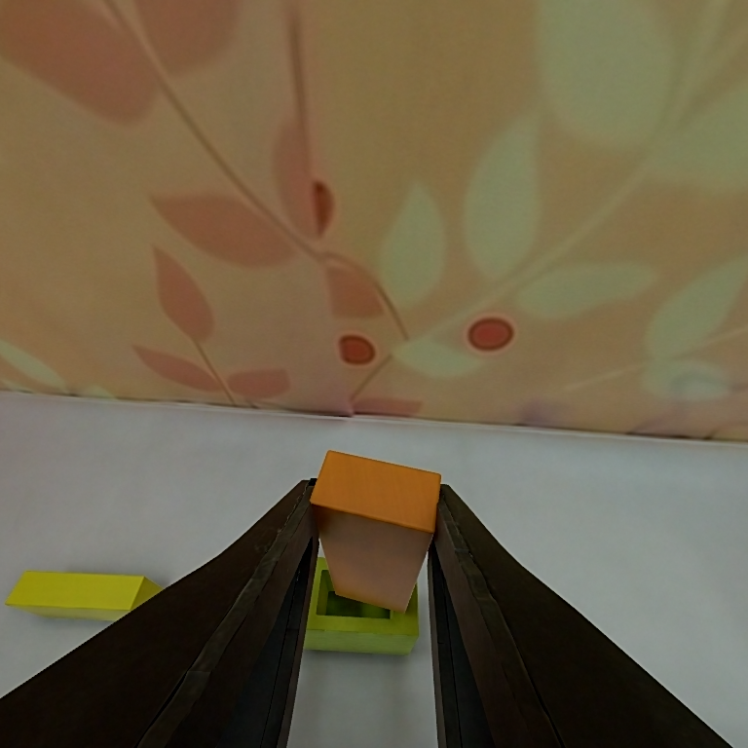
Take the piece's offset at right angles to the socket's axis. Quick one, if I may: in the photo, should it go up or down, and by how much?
Down, 2.6 mm
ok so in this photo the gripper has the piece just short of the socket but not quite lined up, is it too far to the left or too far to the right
too far to the right
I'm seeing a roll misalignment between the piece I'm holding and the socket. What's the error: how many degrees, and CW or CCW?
11° CW
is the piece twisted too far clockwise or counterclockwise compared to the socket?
clockwise
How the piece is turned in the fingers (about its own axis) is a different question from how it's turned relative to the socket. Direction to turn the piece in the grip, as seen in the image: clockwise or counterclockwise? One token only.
counterclockwise
